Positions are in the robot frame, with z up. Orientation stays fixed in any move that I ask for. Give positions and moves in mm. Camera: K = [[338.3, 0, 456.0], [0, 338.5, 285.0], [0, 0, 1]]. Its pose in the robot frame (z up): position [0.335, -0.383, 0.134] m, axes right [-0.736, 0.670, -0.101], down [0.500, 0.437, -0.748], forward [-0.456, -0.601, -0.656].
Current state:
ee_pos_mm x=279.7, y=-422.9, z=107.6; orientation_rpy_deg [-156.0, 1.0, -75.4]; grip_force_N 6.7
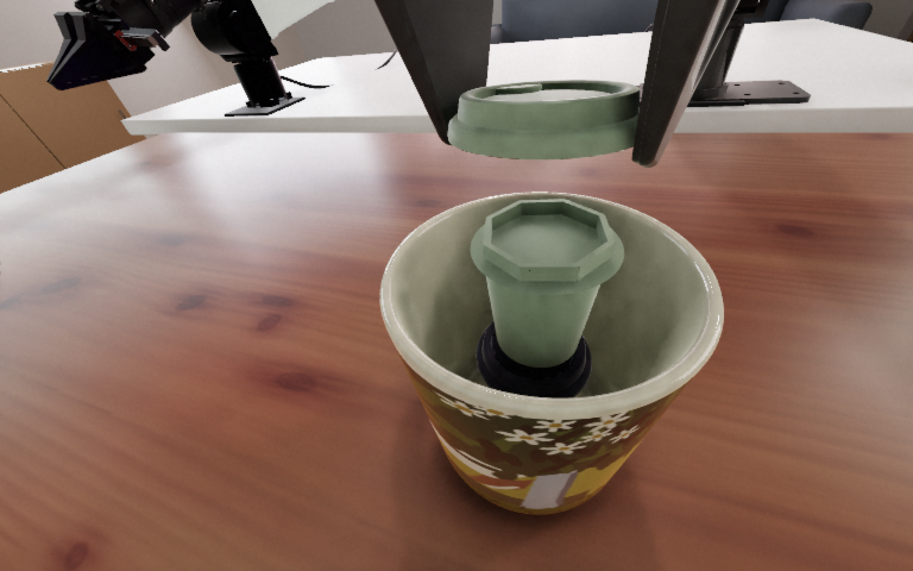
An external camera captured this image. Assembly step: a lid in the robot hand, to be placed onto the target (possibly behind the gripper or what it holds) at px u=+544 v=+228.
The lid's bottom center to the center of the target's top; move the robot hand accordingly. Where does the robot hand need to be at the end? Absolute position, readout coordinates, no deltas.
x=278.2, y=-421.5, z=86.1
